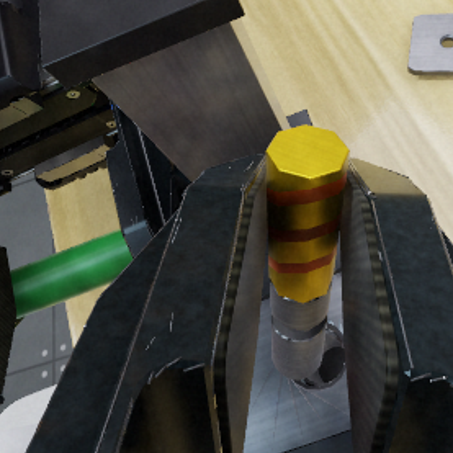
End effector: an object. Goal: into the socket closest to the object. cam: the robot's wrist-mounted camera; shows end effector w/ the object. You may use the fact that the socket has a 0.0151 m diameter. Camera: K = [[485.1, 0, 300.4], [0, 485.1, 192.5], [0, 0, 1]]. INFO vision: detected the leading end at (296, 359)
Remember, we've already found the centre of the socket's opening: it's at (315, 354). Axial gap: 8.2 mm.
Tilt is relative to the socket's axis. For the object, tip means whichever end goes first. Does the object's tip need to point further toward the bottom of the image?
No

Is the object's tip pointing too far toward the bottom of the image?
Yes

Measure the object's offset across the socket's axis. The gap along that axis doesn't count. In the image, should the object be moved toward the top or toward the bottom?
Top

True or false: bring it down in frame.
False

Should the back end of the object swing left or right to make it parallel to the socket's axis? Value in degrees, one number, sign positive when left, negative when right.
+13.8
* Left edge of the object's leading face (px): (274, 357)
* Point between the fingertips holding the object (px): (305, 167)
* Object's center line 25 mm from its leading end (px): (299, 303)
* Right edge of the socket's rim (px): (347, 353)
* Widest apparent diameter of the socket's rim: 66 px
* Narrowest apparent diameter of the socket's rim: 62 px
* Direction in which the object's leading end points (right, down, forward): [-0.03, 0.71, 0.71]
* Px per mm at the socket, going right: 3.8
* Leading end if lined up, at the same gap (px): (308, 350)
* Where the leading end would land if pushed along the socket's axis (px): (304, 363)
